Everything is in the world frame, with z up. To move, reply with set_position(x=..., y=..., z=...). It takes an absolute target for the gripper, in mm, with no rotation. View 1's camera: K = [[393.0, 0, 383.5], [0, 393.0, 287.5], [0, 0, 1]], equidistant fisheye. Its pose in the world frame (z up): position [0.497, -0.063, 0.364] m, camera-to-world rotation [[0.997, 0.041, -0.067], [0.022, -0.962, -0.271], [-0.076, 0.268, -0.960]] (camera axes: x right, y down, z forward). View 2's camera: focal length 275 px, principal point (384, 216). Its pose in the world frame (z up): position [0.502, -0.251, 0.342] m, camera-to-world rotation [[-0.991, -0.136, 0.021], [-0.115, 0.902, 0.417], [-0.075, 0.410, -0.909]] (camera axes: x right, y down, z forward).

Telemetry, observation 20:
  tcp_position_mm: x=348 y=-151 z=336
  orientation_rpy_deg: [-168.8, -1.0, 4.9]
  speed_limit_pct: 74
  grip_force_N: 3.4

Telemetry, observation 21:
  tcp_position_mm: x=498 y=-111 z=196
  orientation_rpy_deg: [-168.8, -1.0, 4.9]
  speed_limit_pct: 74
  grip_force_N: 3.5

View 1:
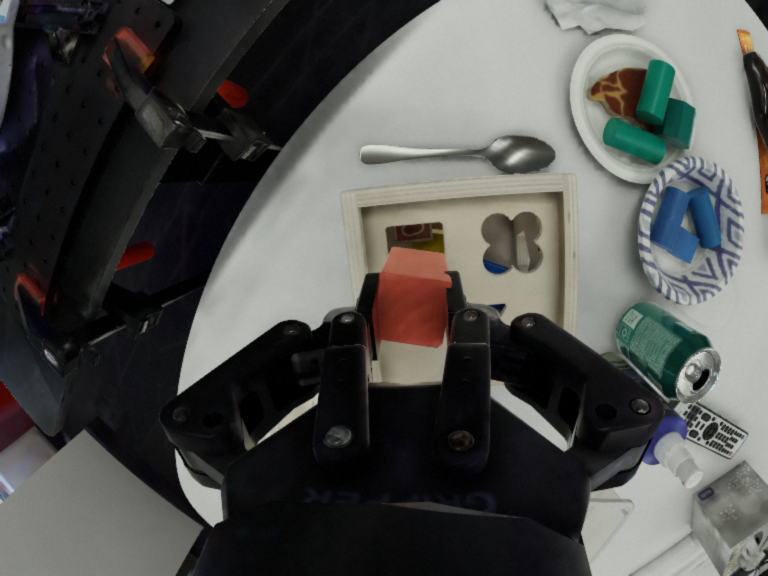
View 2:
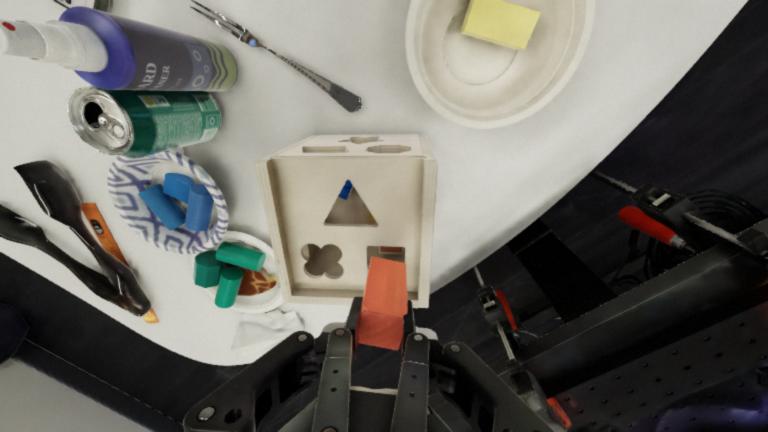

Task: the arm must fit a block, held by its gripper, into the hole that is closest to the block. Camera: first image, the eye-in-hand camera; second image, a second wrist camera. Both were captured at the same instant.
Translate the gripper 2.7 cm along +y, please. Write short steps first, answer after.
Now at x=498 y=-111 z=196
Move by x=0 y=27 z=0
x: 498 + 0 = 498
y: -111 + 27 = -84
z: 196 + 0 = 196
So: set_position(x=498, y=-84, z=196)
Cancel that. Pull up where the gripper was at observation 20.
x=348 y=-151 z=336
